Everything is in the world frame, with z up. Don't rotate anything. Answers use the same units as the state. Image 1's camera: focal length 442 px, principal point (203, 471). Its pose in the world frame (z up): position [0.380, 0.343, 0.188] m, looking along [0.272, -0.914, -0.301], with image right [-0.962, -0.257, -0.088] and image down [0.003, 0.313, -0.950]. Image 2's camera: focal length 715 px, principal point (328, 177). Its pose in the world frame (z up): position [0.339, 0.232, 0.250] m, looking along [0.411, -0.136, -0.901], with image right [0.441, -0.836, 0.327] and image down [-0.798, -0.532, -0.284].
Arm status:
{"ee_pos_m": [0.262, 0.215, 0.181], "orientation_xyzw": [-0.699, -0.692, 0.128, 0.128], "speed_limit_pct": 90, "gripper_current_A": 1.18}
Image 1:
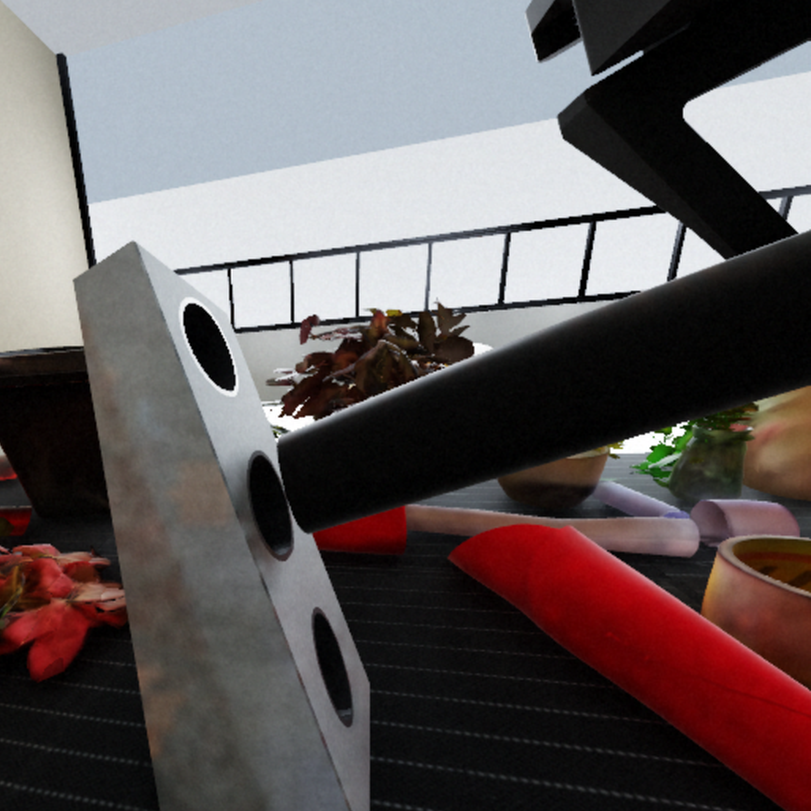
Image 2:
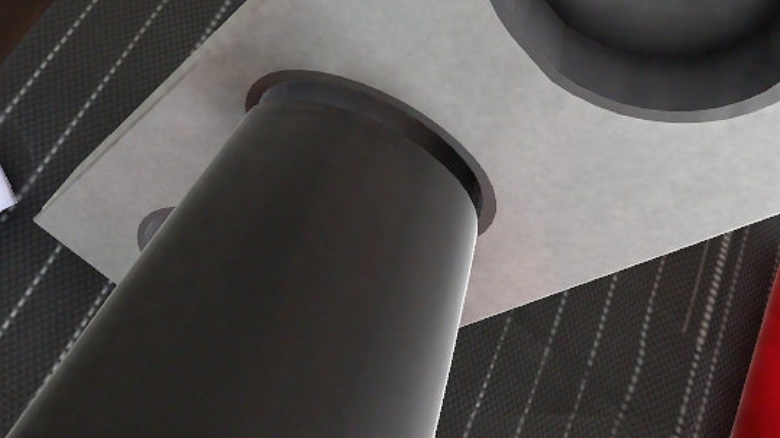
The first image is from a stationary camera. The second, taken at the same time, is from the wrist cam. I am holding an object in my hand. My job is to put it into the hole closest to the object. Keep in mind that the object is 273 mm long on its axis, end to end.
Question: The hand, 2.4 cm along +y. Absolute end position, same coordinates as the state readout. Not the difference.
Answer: [0.262, 0.239, 0.181]
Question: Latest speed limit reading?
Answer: 90%
